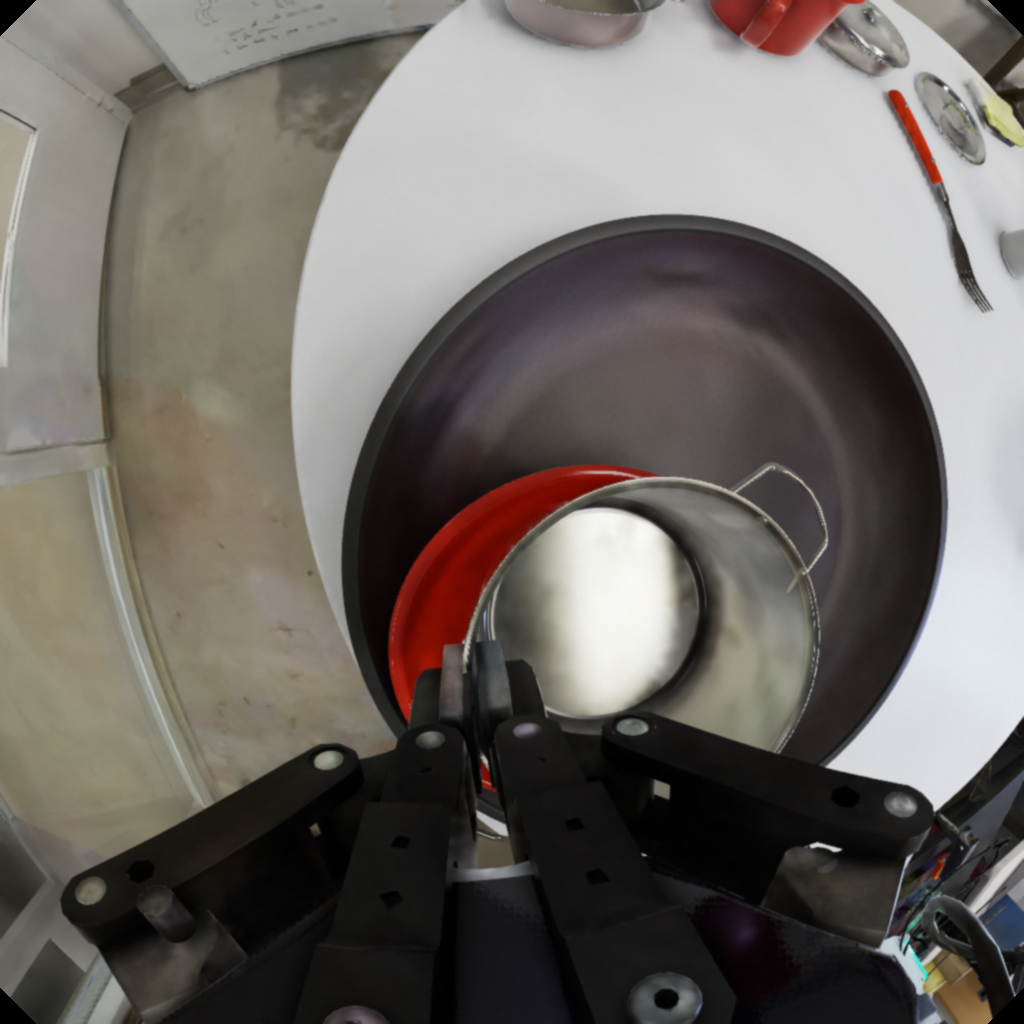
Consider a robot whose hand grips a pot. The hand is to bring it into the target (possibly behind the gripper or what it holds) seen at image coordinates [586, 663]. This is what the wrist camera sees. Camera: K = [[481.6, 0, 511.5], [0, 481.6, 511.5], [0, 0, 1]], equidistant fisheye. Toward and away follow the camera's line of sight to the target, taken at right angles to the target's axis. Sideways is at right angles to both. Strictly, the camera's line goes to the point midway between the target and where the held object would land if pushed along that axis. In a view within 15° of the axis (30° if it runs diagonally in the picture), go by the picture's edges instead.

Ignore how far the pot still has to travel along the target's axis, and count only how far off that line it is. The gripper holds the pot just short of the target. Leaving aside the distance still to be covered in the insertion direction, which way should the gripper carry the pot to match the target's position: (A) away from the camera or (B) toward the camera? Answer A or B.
A
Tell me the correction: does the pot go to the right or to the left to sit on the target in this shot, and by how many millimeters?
To the left, 12.1 millimeters
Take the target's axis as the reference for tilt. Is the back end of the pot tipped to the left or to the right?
right
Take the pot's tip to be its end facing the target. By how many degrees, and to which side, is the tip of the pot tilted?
4° to the left
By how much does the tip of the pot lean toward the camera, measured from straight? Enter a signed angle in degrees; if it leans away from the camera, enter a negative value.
-10°
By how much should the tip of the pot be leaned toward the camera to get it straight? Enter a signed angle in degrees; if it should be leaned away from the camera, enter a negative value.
10°
